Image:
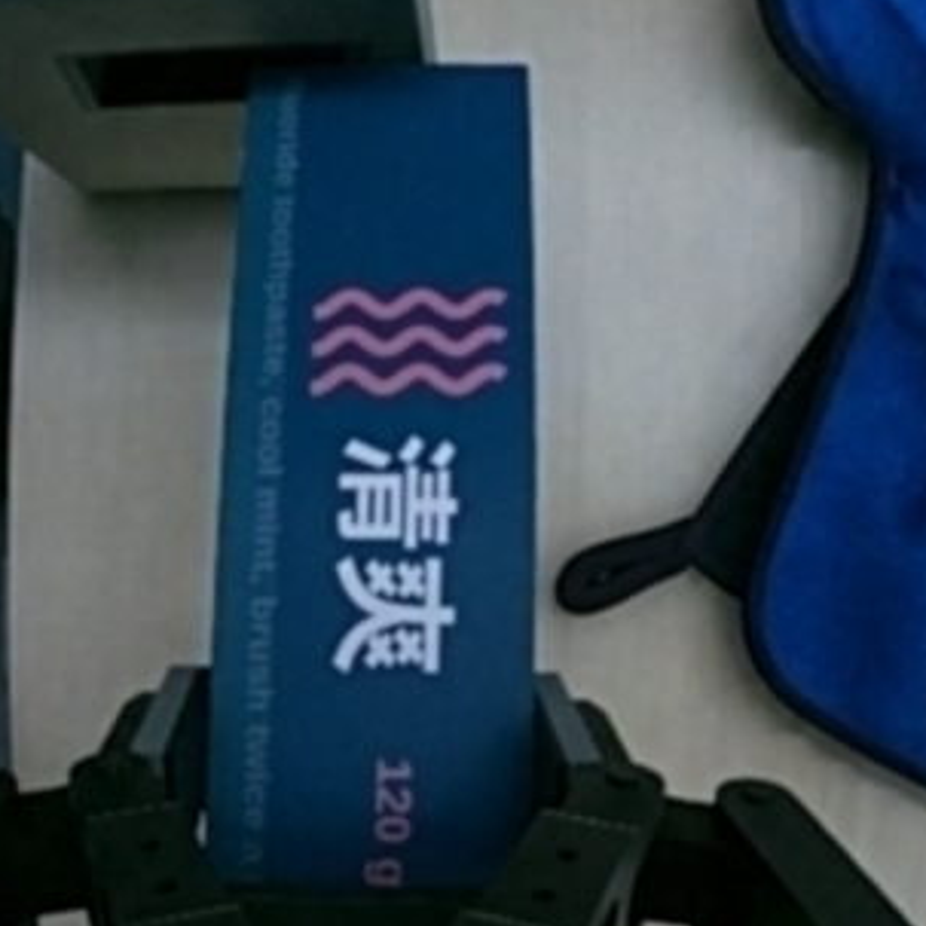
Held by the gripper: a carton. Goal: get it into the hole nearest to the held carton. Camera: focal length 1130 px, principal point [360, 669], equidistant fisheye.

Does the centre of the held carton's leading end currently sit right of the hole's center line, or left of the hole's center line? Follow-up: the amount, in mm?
right, 33.7 mm
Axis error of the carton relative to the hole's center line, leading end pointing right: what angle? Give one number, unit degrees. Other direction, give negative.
+1
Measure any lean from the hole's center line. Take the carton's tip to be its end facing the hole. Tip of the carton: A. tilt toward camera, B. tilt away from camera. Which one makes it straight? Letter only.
A
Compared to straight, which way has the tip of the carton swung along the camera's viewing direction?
Away from the camera
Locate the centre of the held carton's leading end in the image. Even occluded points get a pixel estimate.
[382, 102]
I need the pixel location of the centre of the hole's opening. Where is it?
[213, 77]
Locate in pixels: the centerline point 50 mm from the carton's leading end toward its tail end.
[373, 328]
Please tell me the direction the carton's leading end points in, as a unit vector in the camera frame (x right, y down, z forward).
[0.04, -0.99, 0.10]
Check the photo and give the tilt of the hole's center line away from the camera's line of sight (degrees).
68°
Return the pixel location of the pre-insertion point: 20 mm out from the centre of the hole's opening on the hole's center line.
[205, 169]
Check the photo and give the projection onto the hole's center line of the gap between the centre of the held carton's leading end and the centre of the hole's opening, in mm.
4.5 mm
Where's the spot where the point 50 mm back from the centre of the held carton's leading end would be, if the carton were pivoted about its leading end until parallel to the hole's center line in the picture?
[370, 345]
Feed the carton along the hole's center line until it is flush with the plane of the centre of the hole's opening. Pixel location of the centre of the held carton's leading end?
[383, 81]
